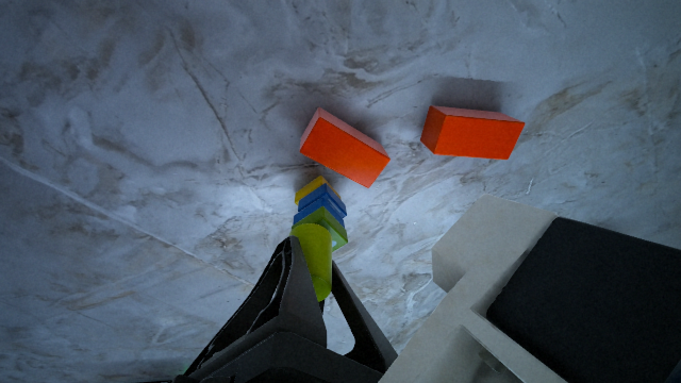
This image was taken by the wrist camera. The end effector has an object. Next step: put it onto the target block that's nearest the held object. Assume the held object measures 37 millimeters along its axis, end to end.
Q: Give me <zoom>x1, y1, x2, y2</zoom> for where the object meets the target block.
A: <zoom>230, 170, 370, 310</zoom>
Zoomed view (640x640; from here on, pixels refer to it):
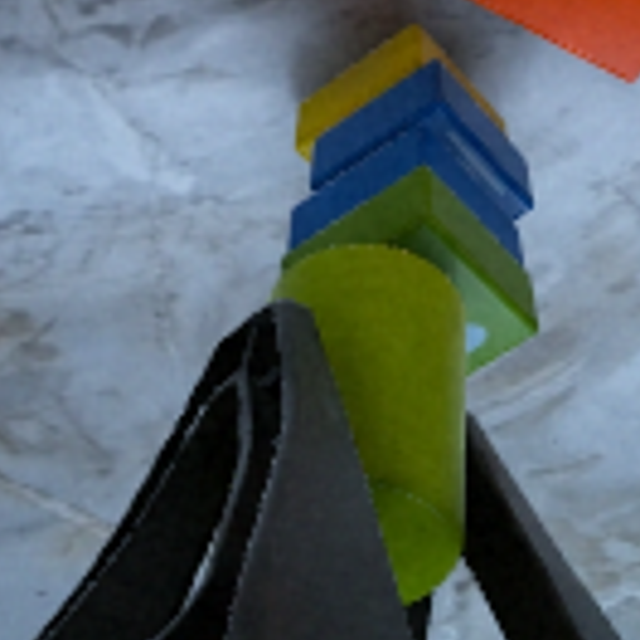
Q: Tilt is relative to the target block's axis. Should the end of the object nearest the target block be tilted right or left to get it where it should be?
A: left
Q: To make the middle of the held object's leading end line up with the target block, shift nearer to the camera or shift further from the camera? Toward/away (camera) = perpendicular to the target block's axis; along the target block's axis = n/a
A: further
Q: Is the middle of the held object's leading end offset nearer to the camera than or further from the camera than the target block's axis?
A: nearer
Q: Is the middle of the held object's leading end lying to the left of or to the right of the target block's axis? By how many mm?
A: left, 6.0 mm
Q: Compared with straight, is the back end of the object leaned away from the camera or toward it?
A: Away from the camera
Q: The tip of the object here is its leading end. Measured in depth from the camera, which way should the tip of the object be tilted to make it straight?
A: Away from the camera
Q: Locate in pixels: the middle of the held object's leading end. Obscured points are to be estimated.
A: (367, 314)
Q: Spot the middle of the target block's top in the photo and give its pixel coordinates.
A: (409, 326)
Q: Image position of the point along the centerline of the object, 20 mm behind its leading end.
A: (355, 428)
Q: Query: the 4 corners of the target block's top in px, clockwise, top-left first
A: (270, 319), (426, 215), (543, 333), (394, 425)
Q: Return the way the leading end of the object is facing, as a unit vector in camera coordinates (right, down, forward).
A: [-0.01, -0.59, 0.81]
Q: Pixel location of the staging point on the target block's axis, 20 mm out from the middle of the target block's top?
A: (412, 429)
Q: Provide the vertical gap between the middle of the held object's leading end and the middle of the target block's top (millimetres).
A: 3.0 mm
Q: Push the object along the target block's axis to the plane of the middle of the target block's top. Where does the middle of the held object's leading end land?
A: (367, 300)
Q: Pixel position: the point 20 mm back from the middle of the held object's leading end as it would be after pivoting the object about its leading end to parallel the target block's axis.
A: (366, 419)
